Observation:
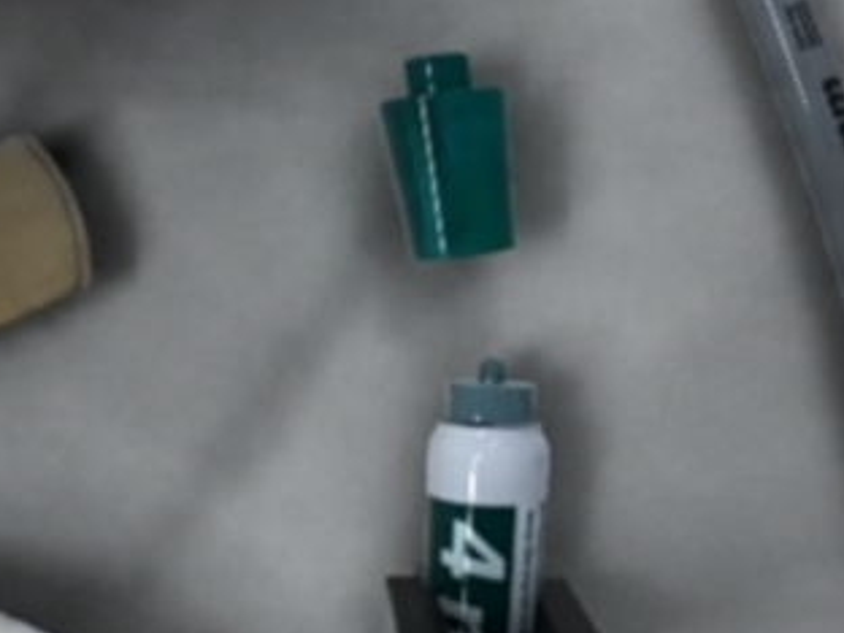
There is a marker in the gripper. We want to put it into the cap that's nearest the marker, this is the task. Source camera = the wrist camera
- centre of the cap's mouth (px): (464,252)
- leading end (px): (492,357)
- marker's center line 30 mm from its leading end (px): (483,560)
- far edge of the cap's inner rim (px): (464,249)
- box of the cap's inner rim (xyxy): [418, 246, 511, 259]
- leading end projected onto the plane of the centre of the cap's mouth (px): (478,250)
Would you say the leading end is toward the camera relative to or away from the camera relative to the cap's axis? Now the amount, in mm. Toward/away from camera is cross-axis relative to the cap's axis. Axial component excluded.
Unclear from this view: somewhere between 4.0 mm toward and 15.0 mm away. A closer look or another angle would help.
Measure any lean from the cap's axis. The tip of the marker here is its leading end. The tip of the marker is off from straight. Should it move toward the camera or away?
toward
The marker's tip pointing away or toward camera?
away
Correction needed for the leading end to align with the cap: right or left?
left
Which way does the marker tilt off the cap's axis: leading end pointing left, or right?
right
